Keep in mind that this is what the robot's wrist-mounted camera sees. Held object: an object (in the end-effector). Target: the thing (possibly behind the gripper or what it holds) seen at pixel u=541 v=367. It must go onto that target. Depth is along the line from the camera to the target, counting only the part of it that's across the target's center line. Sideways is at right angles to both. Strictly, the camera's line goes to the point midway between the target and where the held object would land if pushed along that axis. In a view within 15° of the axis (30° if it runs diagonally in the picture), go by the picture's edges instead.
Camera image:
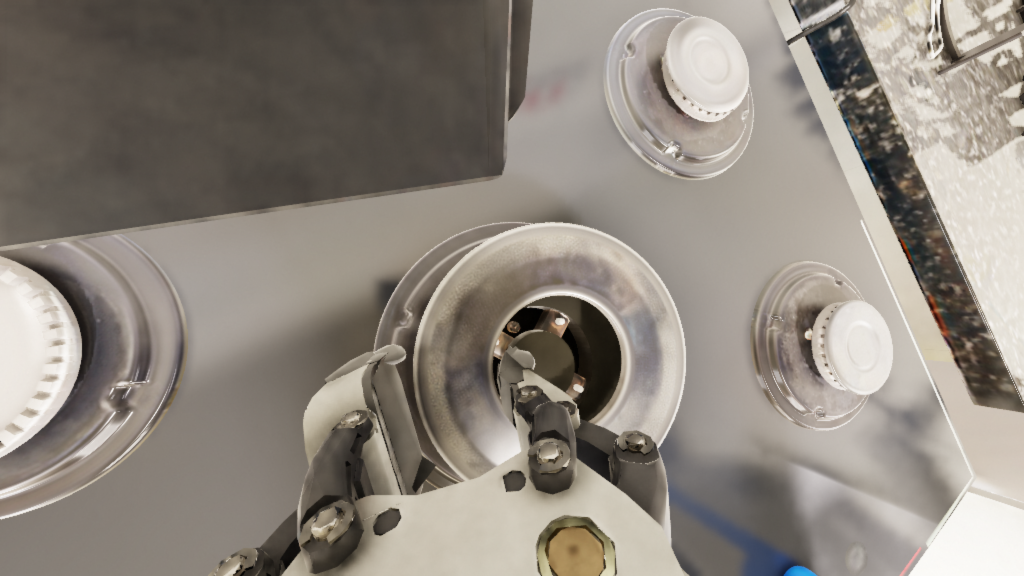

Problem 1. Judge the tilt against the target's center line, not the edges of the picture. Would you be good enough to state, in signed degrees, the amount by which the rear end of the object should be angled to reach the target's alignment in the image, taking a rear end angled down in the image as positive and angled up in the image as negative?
-5°

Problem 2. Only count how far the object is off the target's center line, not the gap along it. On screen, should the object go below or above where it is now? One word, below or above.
below

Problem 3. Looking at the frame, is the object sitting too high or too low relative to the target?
Too high

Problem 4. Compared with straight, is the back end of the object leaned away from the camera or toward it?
Toward the camera

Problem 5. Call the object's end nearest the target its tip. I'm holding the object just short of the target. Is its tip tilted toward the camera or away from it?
Away from the camera.

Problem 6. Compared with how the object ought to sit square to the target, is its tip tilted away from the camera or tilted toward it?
Away from the camera
